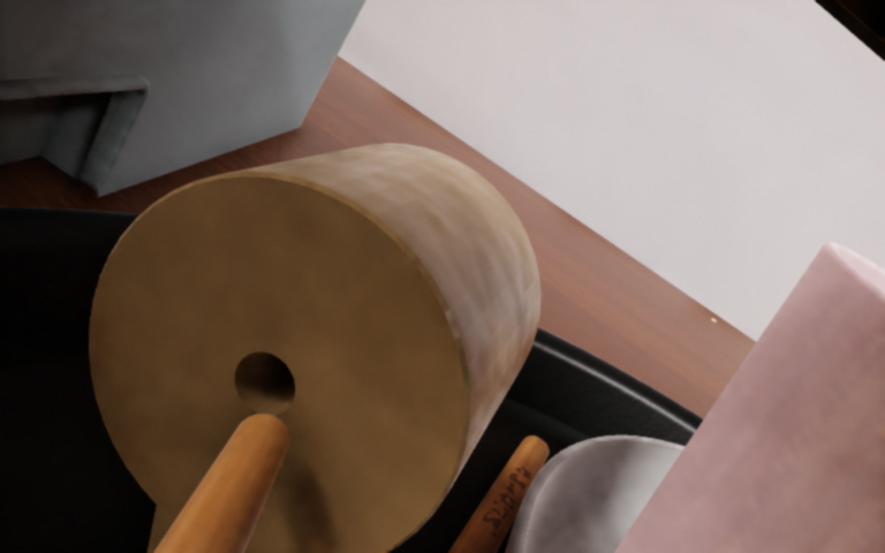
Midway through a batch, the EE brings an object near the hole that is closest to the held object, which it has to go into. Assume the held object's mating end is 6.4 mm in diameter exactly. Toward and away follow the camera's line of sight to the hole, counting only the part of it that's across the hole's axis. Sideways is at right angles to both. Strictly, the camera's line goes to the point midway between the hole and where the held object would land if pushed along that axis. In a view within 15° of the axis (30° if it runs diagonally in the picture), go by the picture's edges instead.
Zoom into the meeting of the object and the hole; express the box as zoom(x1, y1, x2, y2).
zoom(0, 133, 420, 553)
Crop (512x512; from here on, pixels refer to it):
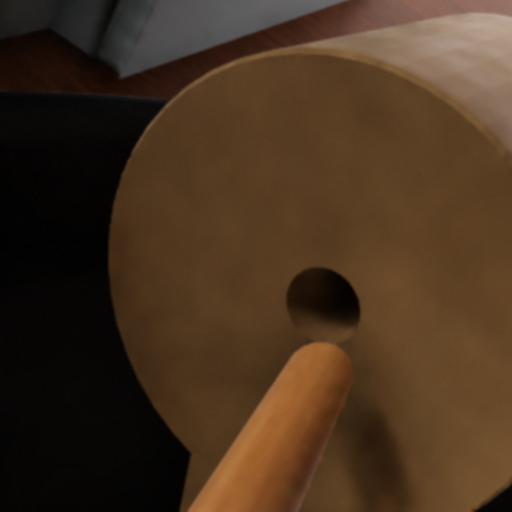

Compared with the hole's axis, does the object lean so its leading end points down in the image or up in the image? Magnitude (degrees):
10° up

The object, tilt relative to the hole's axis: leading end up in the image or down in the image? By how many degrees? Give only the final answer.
10° up

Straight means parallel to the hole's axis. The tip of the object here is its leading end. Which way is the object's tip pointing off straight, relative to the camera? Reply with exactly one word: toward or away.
away

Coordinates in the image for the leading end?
[323, 367]

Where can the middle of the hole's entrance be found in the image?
[322, 306]

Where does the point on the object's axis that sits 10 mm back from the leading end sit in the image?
[293, 422]

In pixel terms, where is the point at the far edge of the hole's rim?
[295, 327]

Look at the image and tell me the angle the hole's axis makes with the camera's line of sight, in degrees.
35

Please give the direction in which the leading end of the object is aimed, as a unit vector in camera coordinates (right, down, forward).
[0.01, -0.22, 0.97]

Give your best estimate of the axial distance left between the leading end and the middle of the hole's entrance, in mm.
5.4

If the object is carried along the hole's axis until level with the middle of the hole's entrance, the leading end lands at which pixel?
[352, 344]

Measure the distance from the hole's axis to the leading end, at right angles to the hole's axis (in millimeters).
4.3
